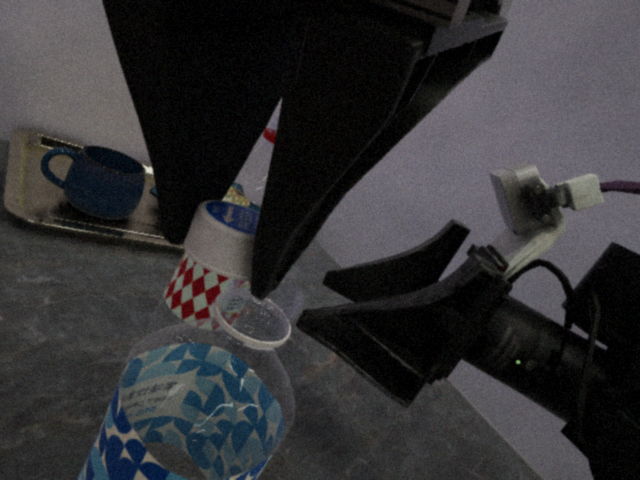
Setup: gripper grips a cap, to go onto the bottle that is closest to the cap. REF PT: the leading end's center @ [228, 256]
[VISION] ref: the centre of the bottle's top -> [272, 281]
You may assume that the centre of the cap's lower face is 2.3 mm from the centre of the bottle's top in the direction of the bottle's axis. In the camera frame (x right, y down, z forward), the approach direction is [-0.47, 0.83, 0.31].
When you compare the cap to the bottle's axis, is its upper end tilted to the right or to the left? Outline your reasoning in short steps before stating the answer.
Leading end at [228, 256]
10 mm back along its center line: [238, 230]
If it were straight, that would be at [240, 232]
The difference has a component of 2.4 px to the left
At about 3.05 px/mm, that's 2.4 / 3.05 = 0.8 mm
Its upper end leans asin(0.8 / 10) = 5° that way, so its leading end points to the right
Final answer: Left
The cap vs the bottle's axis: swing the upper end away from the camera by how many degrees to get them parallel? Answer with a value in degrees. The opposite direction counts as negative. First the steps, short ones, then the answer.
If it were straight, the cap would be seen about 64° from end-on
It's seen about 66° from end-on
Its upper end leans 66 - 64 = 2° further from the camera, so its leading end points nearer to the camera
Final answer: -2
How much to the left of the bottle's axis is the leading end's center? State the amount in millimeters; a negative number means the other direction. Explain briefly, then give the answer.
Leading end at [228, 256], bottle at [272, 281]
Gap along the axis ≈ 2.3 mm
Pushed straight on, it lands at [225, 262]
Its miss has a component of 50.9 px to the left
Scale that way ≈ 2.9 px/mm
Offset = 50.9 / 2.9 = 17.6 mm
Final answer: 17.6
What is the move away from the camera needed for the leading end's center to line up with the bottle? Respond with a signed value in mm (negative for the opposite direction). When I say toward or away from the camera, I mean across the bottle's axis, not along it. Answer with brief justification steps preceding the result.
Leading end at [228, 256], bottle at [272, 281]
Gap along the axis ≈ 2.3 mm
Pushed straight on, it lands at [225, 262]
Its miss has a component of 3.2 px nearer to the camera
Scale that way ≈ 1.31 px/mm
Offset = 3.2 / 1.31 = 2.4 mm
Final answer: 2.4
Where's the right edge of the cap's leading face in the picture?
[269, 273]
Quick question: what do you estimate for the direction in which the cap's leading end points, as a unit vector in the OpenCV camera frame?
[-0.40, 0.87, 0.29]
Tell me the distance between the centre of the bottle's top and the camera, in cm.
14.6 cm
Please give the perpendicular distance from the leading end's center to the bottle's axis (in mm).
17.7
